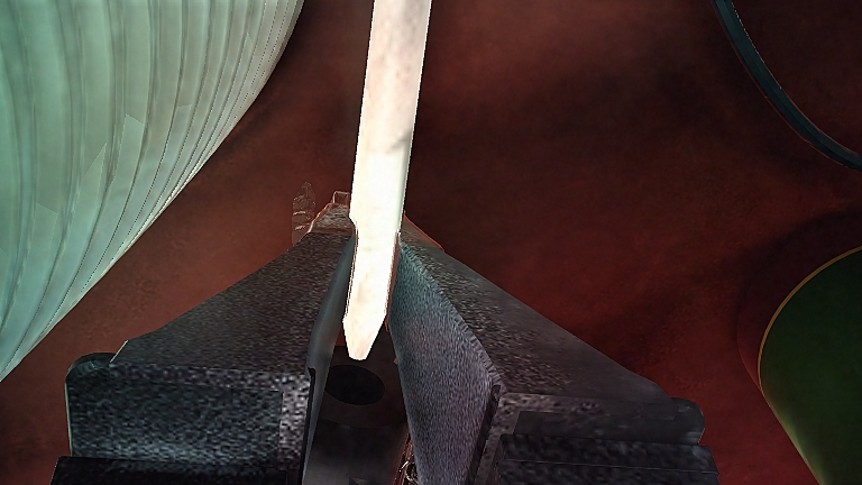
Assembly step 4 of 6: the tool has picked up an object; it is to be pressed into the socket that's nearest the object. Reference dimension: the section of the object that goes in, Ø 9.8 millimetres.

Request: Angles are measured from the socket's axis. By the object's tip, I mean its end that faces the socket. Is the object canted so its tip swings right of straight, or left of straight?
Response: Right

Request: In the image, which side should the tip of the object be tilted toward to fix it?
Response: Left

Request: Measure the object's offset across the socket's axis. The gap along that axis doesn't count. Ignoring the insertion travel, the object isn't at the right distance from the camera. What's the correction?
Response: Bring it closer to the camera.

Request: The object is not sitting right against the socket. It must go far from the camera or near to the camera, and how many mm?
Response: Near to the camera, by 5 mm.

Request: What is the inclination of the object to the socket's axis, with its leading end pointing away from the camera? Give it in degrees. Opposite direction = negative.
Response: -7

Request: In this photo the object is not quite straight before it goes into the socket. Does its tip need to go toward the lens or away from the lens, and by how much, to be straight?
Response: Away from the lens, 7°
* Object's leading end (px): x=357, y=355
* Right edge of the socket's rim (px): x=384, y=392
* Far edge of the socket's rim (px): x=357, y=366
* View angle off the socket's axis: 54 degrees
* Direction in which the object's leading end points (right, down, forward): [-0.14, 0.93, 0.34]
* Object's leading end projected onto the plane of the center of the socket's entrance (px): x=354, y=369
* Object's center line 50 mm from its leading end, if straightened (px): x=417, y=124
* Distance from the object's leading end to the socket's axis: 5 mm
